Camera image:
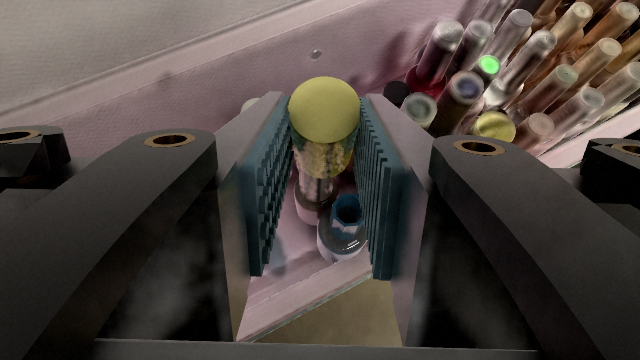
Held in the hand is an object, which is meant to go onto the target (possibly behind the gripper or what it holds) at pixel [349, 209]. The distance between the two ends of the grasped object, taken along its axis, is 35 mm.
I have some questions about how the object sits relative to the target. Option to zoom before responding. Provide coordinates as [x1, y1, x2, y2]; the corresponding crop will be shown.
[220, 80, 420, 280]
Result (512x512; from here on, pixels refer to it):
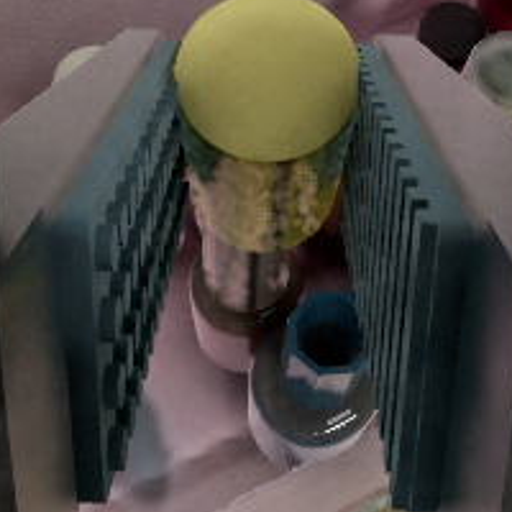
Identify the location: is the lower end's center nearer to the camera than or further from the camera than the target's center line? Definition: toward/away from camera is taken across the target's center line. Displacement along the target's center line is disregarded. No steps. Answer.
Further
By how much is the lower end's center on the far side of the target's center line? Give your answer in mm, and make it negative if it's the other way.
+9.5
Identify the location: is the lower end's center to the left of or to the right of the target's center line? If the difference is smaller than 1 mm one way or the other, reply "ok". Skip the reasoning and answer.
Left
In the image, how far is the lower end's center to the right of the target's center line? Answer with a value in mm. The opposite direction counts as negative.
-14.8
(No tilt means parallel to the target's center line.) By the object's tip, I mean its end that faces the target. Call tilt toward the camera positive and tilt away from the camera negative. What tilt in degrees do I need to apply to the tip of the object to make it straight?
+5°
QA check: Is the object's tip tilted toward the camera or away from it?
The tip is tilted 5° away from the camera.
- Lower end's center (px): (263, 183)
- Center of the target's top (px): (331, 332)
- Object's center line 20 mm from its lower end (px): (265, 128)
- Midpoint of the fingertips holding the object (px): (266, 135)
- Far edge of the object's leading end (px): (275, 117)
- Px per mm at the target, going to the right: 5.7
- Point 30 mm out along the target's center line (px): (350, 276)
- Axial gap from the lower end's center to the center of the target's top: 36.0 mm
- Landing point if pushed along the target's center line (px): (259, 268)
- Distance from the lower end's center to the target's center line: 17.6 mm
